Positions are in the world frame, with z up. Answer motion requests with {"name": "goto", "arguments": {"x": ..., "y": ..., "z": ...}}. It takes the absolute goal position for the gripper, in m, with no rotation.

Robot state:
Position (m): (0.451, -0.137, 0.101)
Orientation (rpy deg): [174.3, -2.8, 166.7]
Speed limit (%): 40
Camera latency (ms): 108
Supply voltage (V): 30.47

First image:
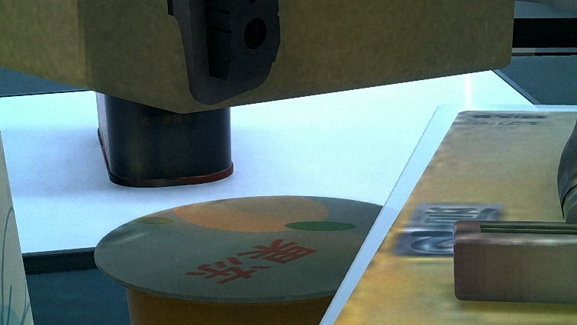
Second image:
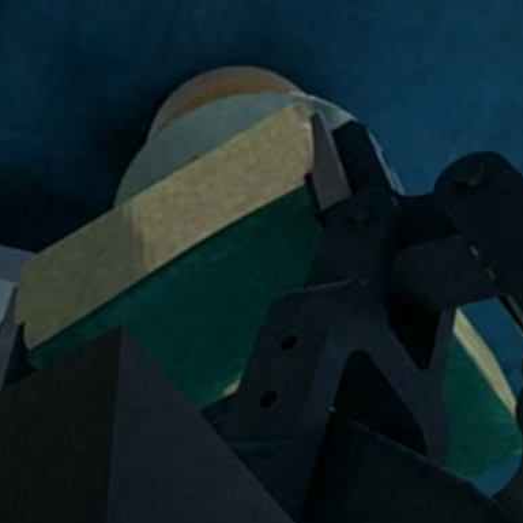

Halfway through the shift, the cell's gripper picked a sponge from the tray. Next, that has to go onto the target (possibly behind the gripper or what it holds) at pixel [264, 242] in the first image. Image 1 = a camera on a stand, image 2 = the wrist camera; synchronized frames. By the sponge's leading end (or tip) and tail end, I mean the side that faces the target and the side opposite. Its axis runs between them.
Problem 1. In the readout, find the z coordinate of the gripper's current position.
0.101
